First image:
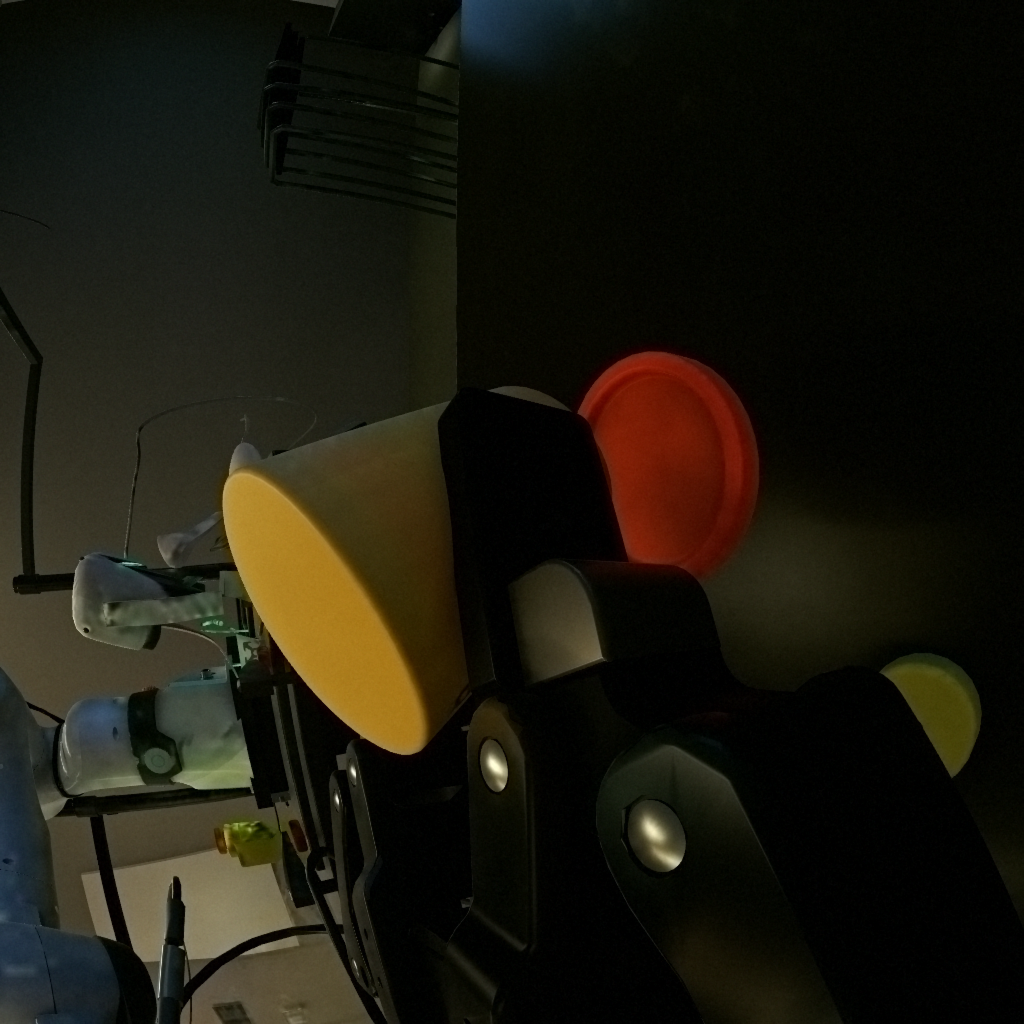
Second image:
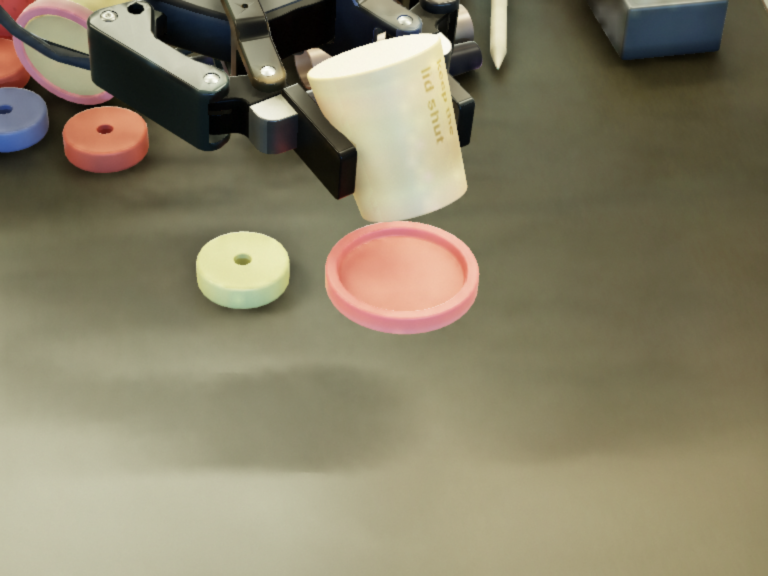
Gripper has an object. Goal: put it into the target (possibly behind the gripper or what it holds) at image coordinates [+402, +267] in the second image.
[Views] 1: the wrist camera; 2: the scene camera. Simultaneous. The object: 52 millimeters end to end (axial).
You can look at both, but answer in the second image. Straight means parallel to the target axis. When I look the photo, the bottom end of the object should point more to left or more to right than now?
left

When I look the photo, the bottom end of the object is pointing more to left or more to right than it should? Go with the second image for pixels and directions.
right

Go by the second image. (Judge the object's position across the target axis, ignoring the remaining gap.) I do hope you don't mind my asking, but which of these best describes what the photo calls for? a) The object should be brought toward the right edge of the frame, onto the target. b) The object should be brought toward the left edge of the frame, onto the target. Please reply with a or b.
b

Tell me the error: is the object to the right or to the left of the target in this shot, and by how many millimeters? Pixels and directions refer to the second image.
To the right, 3.1 millimeters

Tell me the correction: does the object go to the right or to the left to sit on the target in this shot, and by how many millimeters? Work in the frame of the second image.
To the left, 3.1 millimeters

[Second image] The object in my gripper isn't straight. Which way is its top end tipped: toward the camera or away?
Away from the camera.

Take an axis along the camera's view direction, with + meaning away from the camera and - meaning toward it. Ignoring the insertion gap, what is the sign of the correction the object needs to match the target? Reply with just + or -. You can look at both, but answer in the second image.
-
